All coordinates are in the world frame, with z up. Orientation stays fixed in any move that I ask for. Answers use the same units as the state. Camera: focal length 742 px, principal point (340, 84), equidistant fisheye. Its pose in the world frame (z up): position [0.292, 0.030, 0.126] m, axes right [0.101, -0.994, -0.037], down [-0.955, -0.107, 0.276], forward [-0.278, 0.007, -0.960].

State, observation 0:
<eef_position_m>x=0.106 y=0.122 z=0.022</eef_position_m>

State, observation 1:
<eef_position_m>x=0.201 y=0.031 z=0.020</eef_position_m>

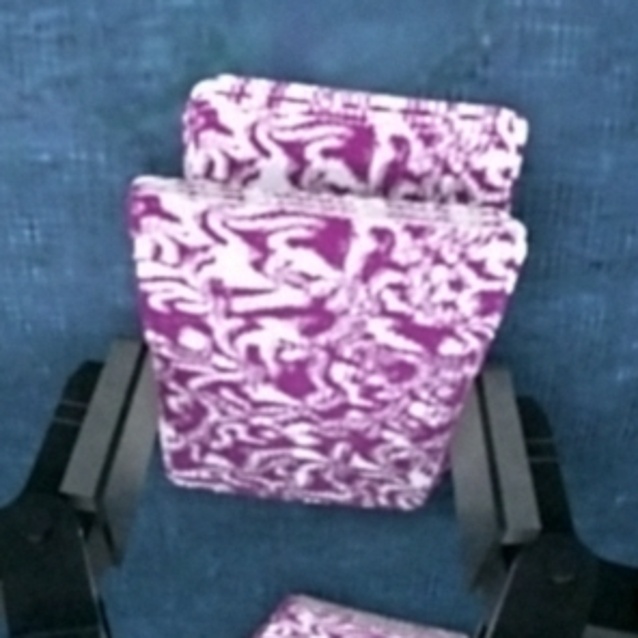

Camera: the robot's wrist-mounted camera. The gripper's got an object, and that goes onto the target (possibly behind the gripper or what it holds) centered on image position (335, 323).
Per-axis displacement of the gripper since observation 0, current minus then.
x=0.095 y=-0.091 z=-0.002

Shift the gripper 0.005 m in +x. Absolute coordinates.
x=0.206 y=0.031 z=0.020
